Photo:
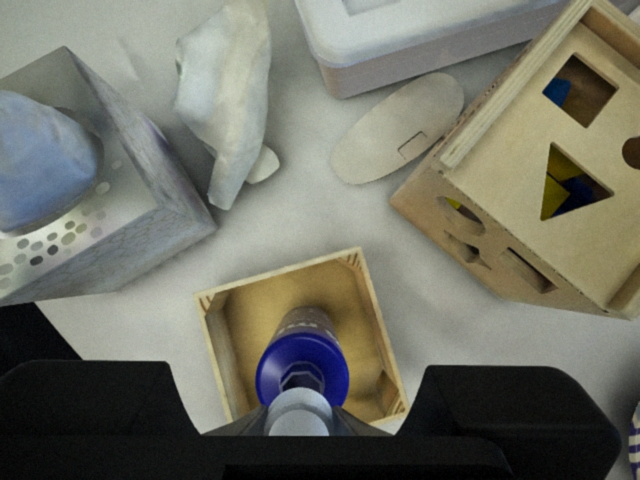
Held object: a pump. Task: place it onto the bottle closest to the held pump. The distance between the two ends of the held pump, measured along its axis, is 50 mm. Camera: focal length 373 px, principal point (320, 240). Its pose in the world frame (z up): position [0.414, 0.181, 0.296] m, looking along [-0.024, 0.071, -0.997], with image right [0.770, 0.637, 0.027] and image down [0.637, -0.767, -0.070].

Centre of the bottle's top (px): (301, 393)
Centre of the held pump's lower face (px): (299, 422)
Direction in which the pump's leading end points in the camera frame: [-0.03, 0.08, 1.00]
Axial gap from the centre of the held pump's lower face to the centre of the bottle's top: 28.0 mm
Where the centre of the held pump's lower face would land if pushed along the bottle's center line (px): (301, 398)
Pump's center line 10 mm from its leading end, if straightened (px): (299, 433)
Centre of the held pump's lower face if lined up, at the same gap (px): (299, 417)
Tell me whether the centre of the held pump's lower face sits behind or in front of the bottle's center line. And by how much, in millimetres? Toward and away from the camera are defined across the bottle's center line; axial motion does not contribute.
2.1 mm behind
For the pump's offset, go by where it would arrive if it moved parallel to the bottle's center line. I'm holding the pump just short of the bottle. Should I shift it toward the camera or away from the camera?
I should shift it toward the camera.
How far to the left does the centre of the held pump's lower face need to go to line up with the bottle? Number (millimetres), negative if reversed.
0.2
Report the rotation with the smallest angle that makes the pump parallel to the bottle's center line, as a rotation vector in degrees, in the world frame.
[1, 0, 0]
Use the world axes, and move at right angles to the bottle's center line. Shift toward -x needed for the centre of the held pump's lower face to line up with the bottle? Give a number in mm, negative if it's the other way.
1.4
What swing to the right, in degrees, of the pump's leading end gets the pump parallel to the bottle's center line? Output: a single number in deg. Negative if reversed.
0
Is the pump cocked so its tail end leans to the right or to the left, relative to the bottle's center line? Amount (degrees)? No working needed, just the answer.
0°
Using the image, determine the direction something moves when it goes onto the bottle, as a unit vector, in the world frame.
[0.00, 0.00, -1.00]
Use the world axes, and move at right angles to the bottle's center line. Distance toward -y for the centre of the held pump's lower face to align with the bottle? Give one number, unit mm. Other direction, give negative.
-1.6
